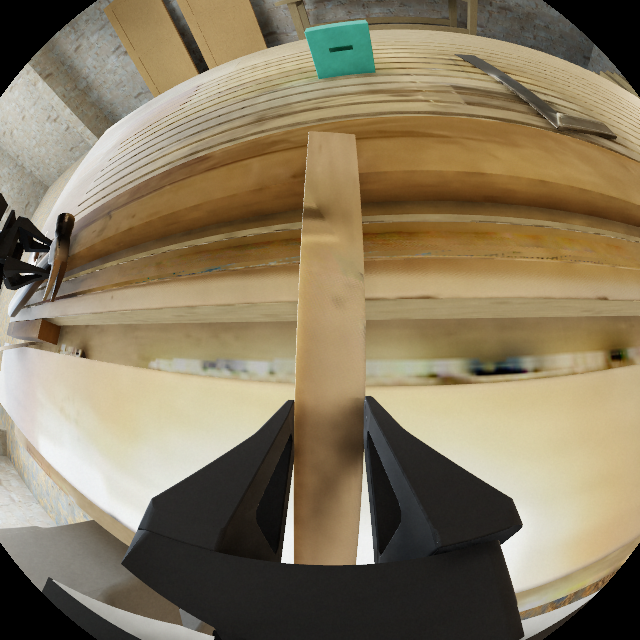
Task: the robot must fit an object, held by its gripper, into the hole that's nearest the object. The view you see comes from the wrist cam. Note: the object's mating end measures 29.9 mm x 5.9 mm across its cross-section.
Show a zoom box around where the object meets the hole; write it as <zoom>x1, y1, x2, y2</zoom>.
<zoom>190, 0, 470, 280</zoom>
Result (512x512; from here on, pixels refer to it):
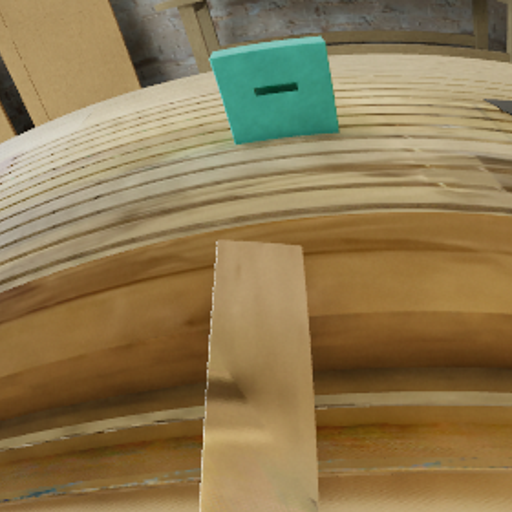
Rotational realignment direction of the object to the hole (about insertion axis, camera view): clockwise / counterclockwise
counterclockwise
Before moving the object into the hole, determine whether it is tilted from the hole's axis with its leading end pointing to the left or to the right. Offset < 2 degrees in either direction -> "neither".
neither
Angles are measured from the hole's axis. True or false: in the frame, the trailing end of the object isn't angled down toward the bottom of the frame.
False
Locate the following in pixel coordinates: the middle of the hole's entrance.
[276, 89]
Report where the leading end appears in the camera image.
[259, 247]
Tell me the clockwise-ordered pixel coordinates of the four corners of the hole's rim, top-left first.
[253, 88], [296, 82], [298, 90], [255, 96]
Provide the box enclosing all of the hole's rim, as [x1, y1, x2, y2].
[253, 82, 298, 96]
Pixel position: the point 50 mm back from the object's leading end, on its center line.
[259, 346]
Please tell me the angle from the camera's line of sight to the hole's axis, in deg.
14 degrees
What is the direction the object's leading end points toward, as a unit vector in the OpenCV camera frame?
[0.02, -0.98, 0.22]
